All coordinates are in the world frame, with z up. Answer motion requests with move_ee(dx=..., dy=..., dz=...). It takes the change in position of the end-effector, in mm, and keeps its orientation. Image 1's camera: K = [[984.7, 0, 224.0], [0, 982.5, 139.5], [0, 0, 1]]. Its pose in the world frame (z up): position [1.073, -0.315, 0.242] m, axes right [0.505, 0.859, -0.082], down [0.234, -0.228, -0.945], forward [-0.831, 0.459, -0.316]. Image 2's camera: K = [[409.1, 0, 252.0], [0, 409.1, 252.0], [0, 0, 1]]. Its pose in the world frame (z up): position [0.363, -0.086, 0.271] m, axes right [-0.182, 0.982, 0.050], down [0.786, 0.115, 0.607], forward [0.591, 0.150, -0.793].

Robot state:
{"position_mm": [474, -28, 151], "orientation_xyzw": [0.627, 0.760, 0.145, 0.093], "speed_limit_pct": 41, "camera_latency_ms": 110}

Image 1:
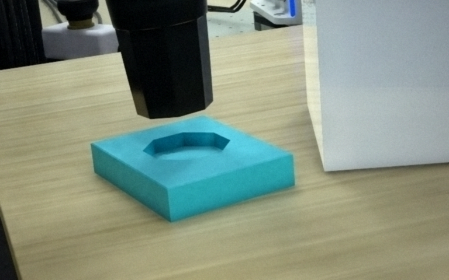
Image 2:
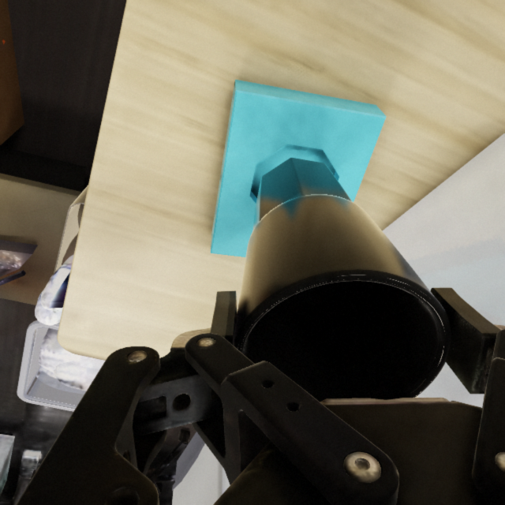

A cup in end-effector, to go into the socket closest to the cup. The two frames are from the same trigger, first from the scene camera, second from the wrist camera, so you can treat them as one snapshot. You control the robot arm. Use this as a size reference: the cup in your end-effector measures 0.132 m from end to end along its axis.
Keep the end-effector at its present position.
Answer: move_ee(dx=0, dy=0, dz=0)
